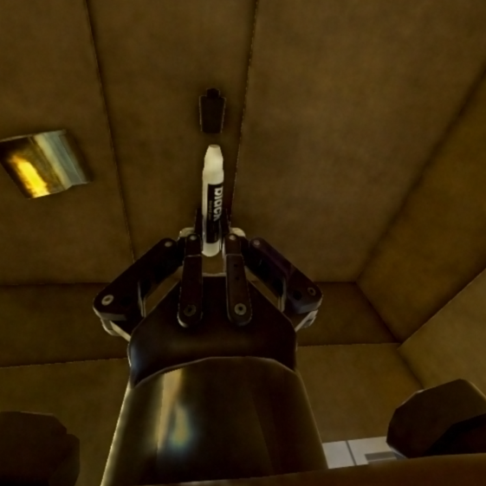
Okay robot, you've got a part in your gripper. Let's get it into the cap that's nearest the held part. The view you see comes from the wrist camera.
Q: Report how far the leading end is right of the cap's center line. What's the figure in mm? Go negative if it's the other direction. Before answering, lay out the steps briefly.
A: Leading end at (214, 146), cap at (211, 130)
Gap along the axis ≈ 11.5 mm
Pushed straight in, it lands at (214, 131)
Its miss has a component of 3.6 px right
Scale that way ≈ 1.36 px/mm
Offset = 3.6 / 1.36 = 2.6 mm
Answer: +2.6
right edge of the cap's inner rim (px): (221, 131)
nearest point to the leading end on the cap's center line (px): (210, 146)
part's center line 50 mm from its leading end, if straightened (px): (211, 201)
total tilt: 1°
